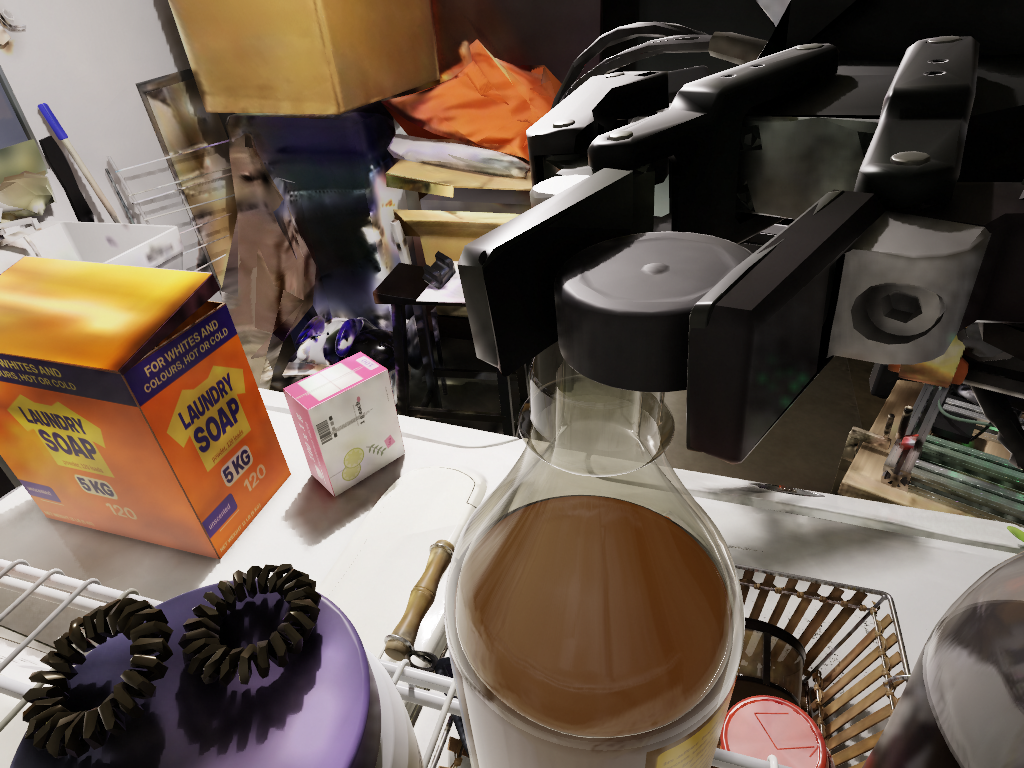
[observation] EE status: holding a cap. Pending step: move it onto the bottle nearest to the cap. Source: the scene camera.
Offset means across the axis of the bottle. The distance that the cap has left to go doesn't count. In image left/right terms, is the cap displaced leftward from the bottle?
No

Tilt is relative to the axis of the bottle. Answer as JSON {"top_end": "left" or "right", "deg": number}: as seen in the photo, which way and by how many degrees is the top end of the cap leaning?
{"top_end": "left", "deg": 4}

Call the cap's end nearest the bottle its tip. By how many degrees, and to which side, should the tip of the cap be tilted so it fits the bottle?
4° to the left

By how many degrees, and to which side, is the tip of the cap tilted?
4° to the right

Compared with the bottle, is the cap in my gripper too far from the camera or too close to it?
It's too close to the camera.

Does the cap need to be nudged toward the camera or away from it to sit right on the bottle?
Away from it
